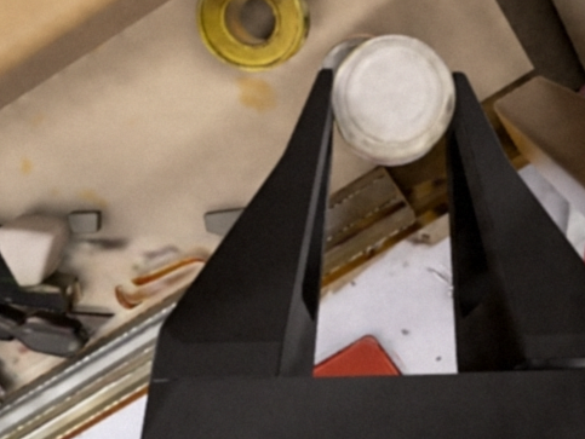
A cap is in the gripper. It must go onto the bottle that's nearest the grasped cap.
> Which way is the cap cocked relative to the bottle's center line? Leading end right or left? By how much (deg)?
Left, 1.5°
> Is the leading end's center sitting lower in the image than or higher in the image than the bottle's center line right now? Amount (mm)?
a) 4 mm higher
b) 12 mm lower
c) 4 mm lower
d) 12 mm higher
c
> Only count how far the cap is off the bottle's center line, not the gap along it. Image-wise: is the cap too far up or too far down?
Too far down
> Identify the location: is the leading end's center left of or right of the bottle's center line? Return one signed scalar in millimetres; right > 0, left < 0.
8
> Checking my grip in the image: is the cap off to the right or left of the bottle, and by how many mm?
Right, 8 mm
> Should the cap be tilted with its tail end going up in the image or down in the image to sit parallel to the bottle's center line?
Down
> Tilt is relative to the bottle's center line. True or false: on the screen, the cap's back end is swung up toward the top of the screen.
True
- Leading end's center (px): [391, 106]
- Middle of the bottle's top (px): [361, 88]
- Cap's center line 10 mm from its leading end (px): [393, 97]
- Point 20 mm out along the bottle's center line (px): [360, 100]
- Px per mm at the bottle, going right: 3.5
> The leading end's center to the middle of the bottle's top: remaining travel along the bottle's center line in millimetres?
Unclear from nearly end-on: roughly 6 to 22 mm. A side view would help.
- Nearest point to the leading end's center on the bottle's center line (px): [361, 93]
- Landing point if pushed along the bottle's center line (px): [390, 100]
